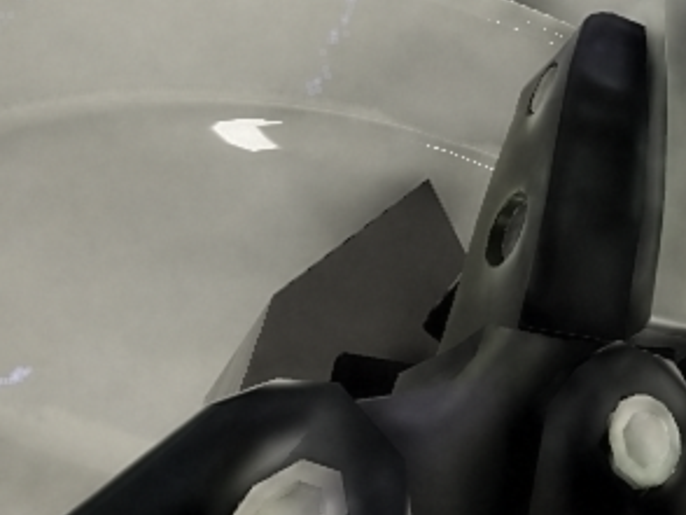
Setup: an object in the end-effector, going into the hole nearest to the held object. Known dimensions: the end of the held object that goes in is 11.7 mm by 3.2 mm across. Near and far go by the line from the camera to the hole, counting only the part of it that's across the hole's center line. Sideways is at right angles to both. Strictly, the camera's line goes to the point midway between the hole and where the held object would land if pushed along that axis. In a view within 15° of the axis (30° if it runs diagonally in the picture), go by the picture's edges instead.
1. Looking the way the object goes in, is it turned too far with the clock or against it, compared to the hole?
With it
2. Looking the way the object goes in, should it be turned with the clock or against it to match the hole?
Against it
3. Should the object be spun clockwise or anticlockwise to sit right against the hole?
anticlockwise
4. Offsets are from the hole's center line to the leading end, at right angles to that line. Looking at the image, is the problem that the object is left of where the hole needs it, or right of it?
It's right of it.
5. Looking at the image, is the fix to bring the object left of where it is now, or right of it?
The fix is to bring it left.
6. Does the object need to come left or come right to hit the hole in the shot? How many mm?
Left, 2.5 mm
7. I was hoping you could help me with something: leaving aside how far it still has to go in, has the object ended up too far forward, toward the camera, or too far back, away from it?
back
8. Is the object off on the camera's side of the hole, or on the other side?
the other side
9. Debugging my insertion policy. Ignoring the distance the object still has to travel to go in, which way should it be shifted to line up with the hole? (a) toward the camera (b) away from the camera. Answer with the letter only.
a
